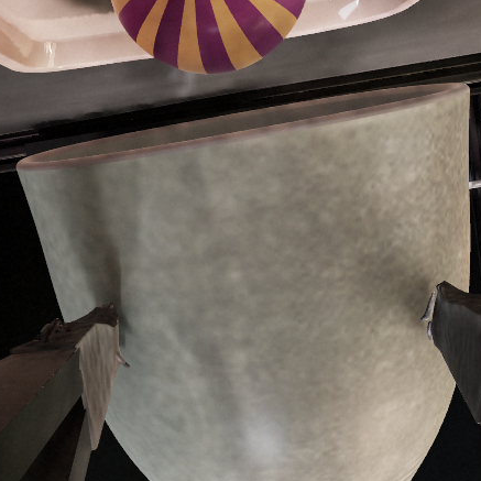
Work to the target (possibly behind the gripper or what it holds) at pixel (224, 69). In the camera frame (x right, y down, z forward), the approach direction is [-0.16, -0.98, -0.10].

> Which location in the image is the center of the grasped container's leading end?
(238, 117)
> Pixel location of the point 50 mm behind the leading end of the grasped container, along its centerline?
(264, 284)
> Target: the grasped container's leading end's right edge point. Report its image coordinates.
(458, 80)
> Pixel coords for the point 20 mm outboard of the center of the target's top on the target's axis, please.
(235, 139)
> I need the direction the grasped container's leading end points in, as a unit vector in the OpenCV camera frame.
[-0.16, -0.96, -0.21]
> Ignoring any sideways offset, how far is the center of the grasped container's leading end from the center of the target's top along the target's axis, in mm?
13.9 mm
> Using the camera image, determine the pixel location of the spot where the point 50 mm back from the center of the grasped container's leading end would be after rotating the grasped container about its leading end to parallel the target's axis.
(265, 288)
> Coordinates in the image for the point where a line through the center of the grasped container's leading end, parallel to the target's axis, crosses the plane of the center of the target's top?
(230, 68)
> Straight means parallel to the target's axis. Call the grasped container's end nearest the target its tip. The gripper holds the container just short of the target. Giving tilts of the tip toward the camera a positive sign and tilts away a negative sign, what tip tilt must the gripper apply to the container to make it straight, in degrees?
-7°
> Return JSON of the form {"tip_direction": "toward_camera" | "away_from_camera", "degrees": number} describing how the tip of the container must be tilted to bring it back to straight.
{"tip_direction": "away_from_camera", "degrees": 7}
